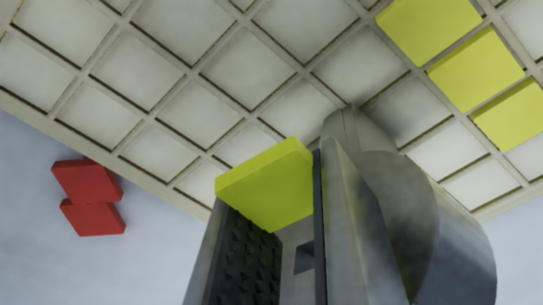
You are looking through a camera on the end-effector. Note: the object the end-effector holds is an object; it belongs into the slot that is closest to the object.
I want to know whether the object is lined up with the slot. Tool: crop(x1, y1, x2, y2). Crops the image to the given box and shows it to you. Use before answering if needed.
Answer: crop(220, 15, 510, 305)
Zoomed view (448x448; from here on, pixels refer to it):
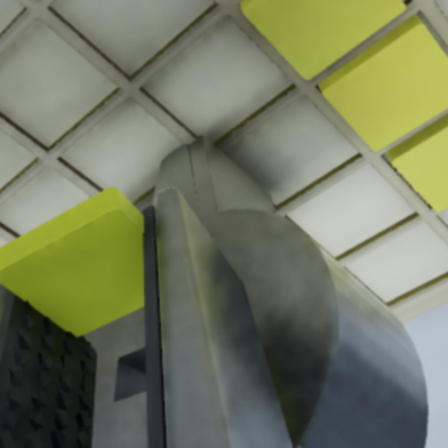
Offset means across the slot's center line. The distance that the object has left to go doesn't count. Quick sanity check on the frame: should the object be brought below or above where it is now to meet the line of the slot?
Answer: Below
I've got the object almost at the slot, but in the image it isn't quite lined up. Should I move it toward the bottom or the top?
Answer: bottom
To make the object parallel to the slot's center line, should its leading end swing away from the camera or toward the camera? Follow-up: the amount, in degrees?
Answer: Toward, 13°
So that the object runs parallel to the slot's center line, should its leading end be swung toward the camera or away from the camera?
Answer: Toward
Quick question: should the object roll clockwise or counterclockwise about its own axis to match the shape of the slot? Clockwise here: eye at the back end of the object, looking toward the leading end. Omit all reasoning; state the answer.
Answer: Clockwise
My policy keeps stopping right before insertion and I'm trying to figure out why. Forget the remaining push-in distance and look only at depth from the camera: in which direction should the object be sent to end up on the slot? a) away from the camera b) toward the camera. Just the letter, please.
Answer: a
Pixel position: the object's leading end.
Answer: [130, 301]
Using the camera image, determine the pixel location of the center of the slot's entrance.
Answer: [170, 359]
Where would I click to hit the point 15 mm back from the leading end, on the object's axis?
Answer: [85, 261]
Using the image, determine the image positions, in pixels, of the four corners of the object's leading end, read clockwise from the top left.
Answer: [73, 317], [188, 261], [194, 284], [75, 339]
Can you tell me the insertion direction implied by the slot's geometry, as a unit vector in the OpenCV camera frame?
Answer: [0.72, 0.53, 0.45]
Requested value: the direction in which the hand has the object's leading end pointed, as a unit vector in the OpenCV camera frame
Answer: [0.56, 0.53, 0.63]
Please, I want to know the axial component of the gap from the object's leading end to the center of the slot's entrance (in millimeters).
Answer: 17.2 mm
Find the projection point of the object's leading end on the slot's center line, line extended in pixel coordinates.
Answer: [109, 319]
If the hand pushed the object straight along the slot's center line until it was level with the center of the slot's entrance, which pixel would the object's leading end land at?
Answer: [191, 342]
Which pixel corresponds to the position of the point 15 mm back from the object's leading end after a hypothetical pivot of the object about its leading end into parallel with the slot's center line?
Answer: [71, 260]
